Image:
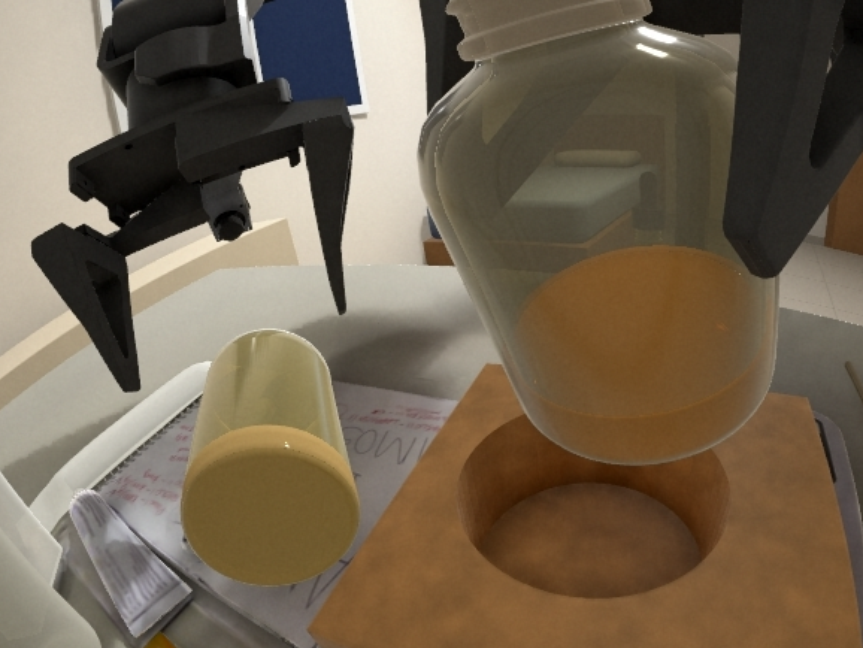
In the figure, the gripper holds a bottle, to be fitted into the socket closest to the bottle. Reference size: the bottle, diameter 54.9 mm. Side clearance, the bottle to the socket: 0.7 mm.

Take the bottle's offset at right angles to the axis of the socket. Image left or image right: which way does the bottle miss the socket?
Image right
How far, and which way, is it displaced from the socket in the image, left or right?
9.1 mm right
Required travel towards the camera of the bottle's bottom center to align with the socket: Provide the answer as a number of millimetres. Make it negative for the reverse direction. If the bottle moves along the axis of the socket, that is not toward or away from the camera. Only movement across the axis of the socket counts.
18.6
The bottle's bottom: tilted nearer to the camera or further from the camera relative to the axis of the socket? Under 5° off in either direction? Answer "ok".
further
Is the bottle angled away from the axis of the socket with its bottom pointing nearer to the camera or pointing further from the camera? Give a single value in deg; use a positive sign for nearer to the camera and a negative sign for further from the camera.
-13
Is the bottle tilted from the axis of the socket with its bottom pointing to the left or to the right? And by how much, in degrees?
11° right
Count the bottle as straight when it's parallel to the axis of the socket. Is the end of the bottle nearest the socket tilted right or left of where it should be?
right
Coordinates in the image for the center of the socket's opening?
(594, 479)
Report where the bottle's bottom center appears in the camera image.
(644, 365)
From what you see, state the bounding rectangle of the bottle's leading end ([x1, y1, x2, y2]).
[526, 293, 769, 469]
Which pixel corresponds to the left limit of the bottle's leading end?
(527, 376)
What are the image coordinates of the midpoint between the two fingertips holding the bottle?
(569, 222)
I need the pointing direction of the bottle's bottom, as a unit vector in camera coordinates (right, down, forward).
[0.35, 0.63, 0.69]
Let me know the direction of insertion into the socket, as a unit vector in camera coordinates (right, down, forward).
[0.11, 0.79, 0.60]
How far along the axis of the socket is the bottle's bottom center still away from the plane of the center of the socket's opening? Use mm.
16.3 mm
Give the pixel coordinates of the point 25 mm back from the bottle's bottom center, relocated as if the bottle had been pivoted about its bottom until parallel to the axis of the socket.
(649, 251)
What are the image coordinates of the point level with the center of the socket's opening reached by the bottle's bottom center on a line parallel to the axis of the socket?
(639, 427)
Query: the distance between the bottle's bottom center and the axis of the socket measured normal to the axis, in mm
20.7
